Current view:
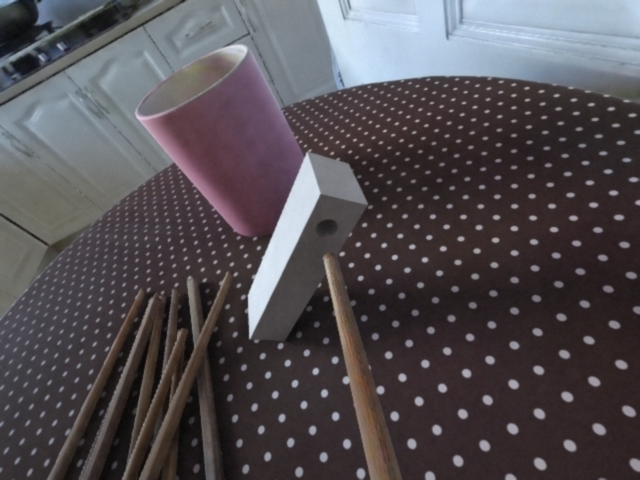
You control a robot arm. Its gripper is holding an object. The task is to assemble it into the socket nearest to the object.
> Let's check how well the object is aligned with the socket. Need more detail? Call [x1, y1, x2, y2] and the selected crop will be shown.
[250, 190, 380, 320]
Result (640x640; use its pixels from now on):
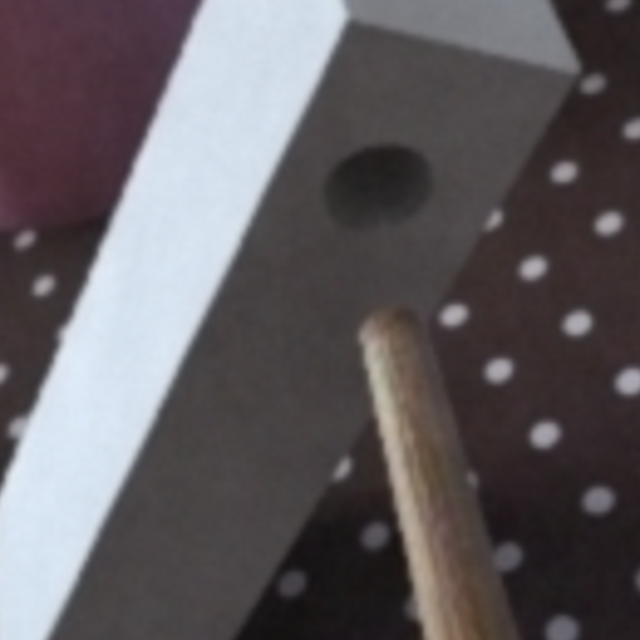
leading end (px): [392, 325]
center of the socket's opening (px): [378, 188]
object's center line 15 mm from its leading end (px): [433, 487]
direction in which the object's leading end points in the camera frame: [-0.17, -0.69, 0.71]
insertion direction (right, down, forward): [-0.19, -0.69, 0.70]
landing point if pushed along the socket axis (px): [350, 180]
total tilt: 1°
